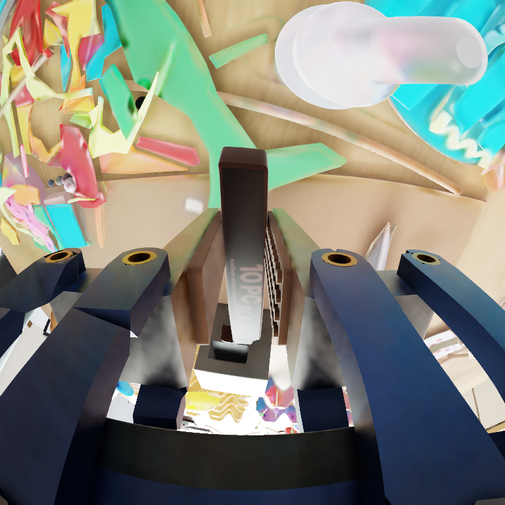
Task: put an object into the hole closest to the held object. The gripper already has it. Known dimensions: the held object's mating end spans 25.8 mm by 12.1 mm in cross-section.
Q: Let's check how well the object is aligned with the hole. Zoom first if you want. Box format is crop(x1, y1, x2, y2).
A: crop(150, 200, 340, 390)
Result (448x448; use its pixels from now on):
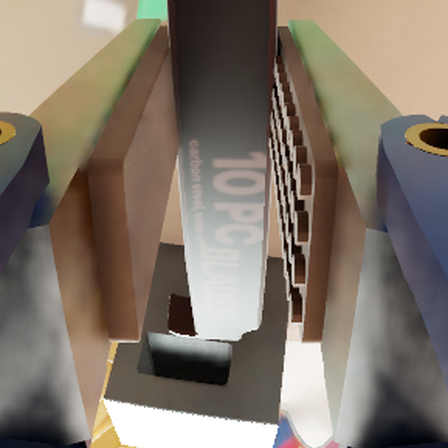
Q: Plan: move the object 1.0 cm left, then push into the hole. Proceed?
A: Not yet. Tilt the object's back end 6.6° to the far side, pivoting on its leading end. Twist it 6.8° clockwise, as seen from its back end. Then make that move, and push it straight in.
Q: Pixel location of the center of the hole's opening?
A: x=185, y=358
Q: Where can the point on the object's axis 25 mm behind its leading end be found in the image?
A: x=213, y=285
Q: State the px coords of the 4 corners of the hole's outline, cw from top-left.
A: x=146, y=331, x=233, y=344, x=227, y=386, x=135, y=372
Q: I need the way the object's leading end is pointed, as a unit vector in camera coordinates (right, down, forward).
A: [-0.02, 0.66, 0.75]
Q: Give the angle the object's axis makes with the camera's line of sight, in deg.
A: 22.9
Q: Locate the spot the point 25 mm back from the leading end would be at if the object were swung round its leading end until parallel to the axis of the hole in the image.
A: x=215, y=275
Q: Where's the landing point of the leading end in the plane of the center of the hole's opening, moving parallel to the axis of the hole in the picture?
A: x=215, y=358
